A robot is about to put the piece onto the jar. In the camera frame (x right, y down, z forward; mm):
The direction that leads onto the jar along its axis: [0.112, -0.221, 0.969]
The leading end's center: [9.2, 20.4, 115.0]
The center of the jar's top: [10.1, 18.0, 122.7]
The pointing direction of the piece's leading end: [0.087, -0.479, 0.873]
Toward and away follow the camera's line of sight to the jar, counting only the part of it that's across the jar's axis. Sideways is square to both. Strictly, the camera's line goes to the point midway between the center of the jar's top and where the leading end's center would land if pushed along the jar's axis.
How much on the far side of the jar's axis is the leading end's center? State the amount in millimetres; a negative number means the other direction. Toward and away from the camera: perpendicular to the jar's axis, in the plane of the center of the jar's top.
0.6

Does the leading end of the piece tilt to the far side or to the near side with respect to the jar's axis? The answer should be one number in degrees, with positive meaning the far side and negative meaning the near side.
-16

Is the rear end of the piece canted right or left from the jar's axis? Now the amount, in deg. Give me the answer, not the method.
2° right
